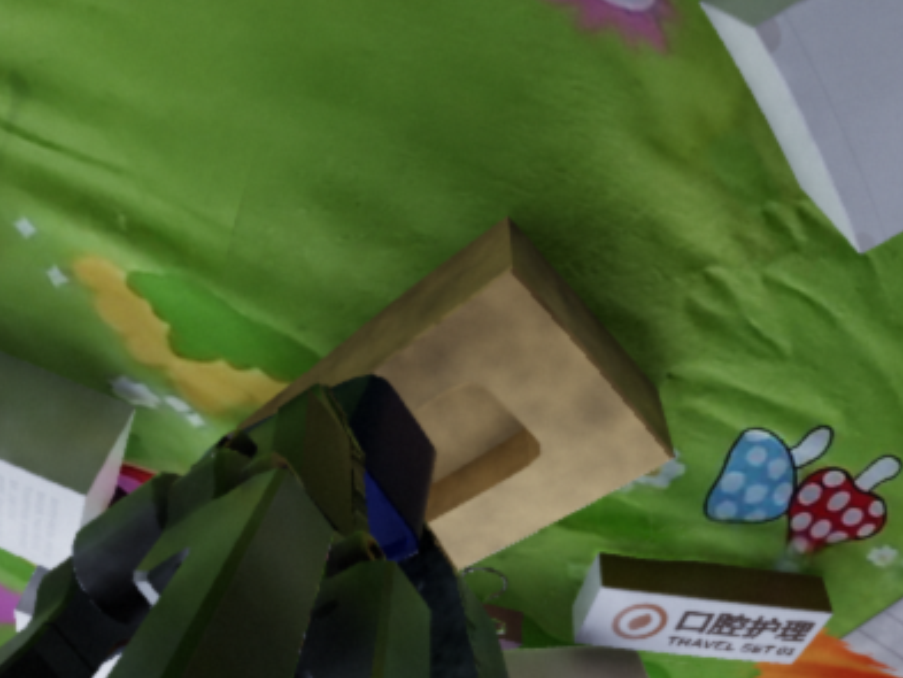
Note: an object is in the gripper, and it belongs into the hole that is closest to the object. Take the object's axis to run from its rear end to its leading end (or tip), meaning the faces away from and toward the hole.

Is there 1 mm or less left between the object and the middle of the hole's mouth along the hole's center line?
No
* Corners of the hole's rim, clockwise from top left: [305, 484], [470, 372], [551, 453], [385, 546]
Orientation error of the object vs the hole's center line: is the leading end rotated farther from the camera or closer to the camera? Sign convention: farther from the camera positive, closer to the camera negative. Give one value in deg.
3
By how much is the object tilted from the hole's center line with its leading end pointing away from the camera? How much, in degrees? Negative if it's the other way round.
3
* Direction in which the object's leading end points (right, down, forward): [0.29, -0.62, 0.73]
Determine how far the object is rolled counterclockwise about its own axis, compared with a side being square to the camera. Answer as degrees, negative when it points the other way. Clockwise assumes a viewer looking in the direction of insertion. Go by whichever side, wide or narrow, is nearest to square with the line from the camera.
-33
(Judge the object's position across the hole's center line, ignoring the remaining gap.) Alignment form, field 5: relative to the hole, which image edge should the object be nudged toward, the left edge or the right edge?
Right edge
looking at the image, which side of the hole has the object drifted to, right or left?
left
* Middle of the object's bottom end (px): [316, 452]
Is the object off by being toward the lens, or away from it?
Toward the lens, 12.9 mm.
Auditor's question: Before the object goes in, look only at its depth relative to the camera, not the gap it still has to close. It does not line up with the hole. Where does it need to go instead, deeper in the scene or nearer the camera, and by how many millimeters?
Deeper in the scene, 12.9 mm
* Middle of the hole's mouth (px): [423, 469]
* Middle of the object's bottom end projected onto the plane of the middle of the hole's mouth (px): [329, 405]
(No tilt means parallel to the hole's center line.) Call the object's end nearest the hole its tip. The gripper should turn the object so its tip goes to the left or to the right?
So the tip goes to the left.
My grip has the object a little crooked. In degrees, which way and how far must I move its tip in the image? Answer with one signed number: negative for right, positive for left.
7°
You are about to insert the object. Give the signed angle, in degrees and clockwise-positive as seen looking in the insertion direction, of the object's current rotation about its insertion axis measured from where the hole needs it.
+10°
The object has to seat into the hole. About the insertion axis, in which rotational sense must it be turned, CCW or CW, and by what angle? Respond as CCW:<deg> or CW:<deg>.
CCW:10
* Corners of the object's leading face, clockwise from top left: [199, 447], [379, 360], [447, 459], [265, 525]
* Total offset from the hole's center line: 26.0 mm
